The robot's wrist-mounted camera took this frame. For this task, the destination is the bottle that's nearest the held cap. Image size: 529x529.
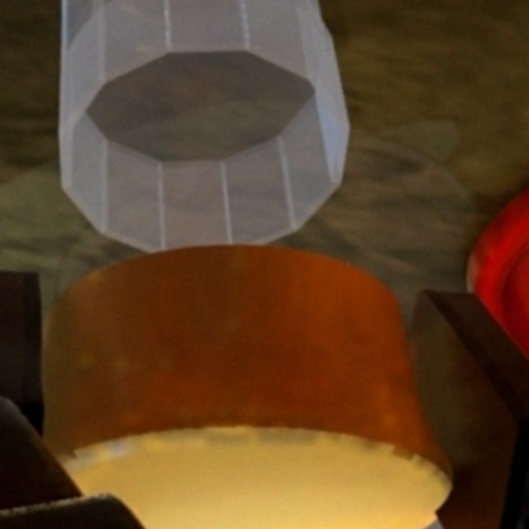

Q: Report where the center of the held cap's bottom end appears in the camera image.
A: [221, 330]
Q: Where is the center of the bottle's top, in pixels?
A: [203, 156]
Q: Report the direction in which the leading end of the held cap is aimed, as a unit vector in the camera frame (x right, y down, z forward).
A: [0.01, -0.88, 0.47]
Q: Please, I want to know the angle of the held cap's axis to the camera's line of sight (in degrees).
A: 64°
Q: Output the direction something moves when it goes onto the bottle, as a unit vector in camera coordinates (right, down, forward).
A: [0.01, -0.73, 0.68]
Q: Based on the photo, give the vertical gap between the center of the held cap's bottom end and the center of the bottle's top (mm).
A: 29.4 mm
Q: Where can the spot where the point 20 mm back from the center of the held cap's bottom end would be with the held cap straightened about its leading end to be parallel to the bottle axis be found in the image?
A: [232, 459]
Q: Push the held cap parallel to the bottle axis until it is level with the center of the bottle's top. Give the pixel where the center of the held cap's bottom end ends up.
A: [207, 174]
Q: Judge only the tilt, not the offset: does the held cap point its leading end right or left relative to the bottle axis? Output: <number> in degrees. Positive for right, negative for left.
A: 2
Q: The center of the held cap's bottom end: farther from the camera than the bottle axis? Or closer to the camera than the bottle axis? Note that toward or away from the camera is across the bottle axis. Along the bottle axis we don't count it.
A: Farther
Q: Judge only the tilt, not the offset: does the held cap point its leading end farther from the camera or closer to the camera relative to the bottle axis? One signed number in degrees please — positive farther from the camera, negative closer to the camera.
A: -15
